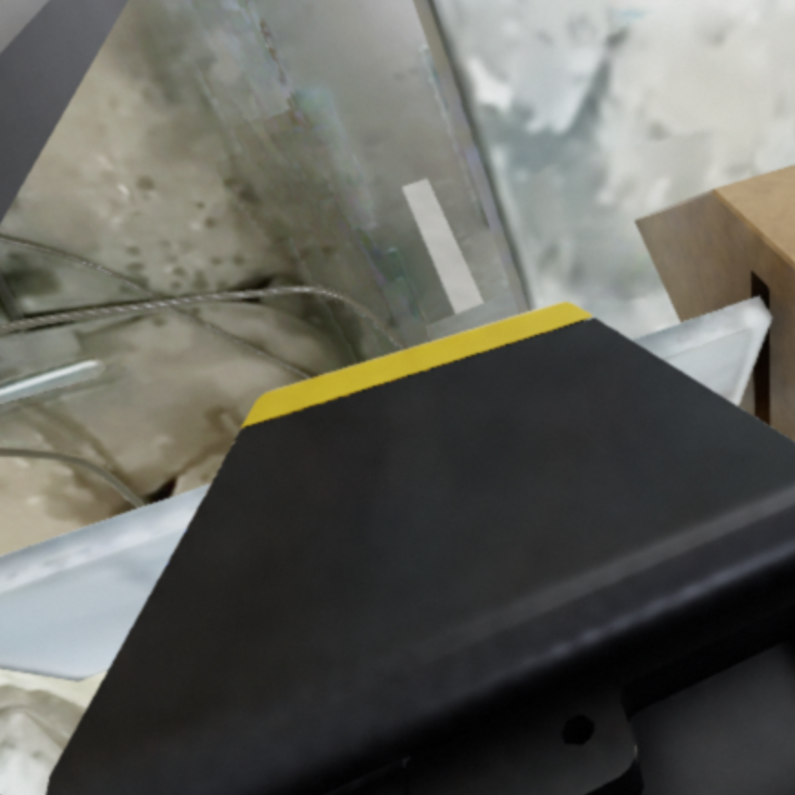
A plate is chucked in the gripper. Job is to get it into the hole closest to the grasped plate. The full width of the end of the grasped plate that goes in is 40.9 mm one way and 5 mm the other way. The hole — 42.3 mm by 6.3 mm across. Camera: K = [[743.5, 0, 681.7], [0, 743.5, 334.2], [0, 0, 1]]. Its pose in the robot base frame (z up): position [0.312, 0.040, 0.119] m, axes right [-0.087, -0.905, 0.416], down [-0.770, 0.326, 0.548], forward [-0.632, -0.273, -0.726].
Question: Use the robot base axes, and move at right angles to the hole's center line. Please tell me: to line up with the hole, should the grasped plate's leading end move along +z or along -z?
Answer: +z
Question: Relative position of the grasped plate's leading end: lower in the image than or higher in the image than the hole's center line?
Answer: Higher
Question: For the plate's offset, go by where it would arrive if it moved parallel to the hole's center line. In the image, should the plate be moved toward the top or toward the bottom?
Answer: Bottom
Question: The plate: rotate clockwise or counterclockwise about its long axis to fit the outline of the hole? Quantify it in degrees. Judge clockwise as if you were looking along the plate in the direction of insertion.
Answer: Counterclockwise, 22 degrees
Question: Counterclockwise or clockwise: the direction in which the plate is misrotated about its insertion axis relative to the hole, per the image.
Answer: clockwise
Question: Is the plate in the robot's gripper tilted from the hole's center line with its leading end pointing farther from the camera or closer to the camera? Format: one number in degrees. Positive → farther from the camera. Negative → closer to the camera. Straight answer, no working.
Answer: 0
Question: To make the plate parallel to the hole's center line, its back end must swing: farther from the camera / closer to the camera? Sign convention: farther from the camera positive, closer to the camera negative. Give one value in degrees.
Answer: 0
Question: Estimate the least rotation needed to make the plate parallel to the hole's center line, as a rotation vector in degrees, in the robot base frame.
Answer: [0, 0, 0]
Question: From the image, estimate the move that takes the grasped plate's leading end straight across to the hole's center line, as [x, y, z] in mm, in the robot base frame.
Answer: [0.3, 0.0, 3.3]
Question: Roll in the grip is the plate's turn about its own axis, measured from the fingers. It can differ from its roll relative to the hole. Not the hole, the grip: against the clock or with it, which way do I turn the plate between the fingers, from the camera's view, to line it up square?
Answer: against
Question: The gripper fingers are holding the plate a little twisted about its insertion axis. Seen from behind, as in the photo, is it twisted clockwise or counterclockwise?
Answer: Clockwise
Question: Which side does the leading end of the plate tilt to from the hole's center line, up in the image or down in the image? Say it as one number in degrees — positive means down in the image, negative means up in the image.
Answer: 0
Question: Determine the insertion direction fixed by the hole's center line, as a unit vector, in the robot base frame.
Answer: [-0.01, -1.00, 0.00]
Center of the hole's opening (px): (761, 371)
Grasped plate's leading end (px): (746, 364)
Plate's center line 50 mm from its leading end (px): (487, 461)
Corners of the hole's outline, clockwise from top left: (750, 269), (769, 288), (770, 459), (755, 438)
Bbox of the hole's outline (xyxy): [750, 269, 770, 459]
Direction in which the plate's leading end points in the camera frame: [0.91, -0.32, 0.28]
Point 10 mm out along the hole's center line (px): (713, 390)
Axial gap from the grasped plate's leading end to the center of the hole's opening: 1.3 mm
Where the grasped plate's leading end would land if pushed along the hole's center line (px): (752, 362)
